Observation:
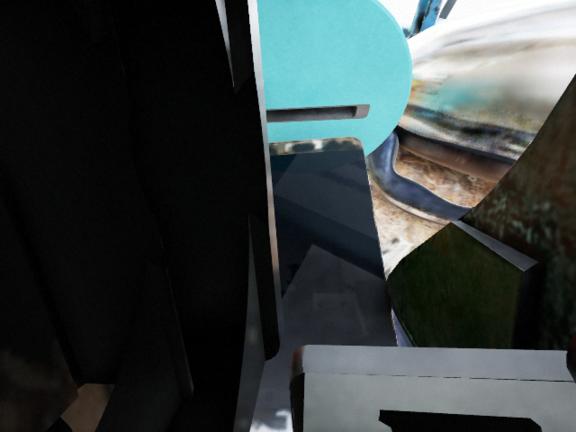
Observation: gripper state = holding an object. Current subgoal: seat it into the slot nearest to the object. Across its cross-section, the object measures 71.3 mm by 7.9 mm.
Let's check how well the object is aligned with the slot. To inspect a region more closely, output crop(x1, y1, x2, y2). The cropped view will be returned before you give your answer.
crop(120, 60, 430, 370)
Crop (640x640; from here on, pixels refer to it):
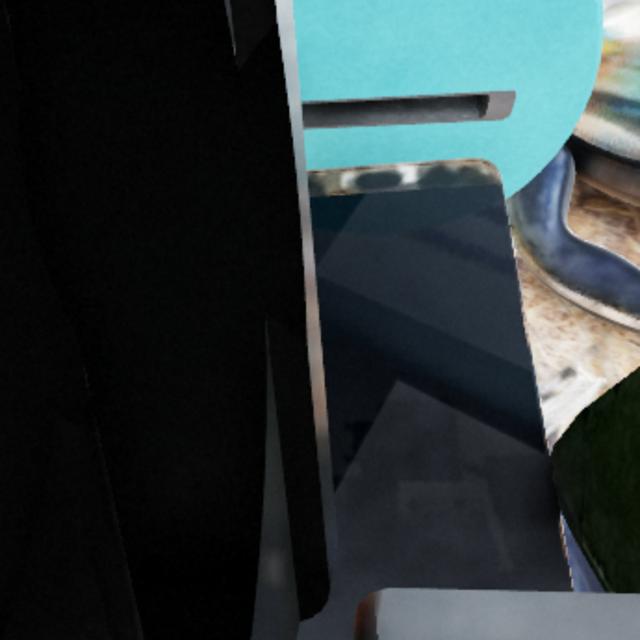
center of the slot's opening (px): [375, 112]
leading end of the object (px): [381, 171]
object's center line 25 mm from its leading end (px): [383, 235]
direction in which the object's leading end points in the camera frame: [0.01, -0.89, 0.45]
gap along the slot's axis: 21.5 mm
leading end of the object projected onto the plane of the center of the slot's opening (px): [380, 125]
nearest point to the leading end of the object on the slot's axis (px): [375, 159]
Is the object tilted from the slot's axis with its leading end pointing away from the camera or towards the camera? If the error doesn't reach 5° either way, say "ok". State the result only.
ok
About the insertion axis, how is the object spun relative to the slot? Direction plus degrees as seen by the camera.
CCW 2°
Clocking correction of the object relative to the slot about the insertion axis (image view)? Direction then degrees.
CW 2 deg
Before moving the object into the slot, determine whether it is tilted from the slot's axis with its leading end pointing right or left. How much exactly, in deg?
1° left
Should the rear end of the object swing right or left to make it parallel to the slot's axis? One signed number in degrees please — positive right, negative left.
-1
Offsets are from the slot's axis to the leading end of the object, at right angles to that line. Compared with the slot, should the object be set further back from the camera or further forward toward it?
Further forward
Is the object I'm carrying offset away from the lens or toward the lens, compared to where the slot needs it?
It's offset away from the lens.
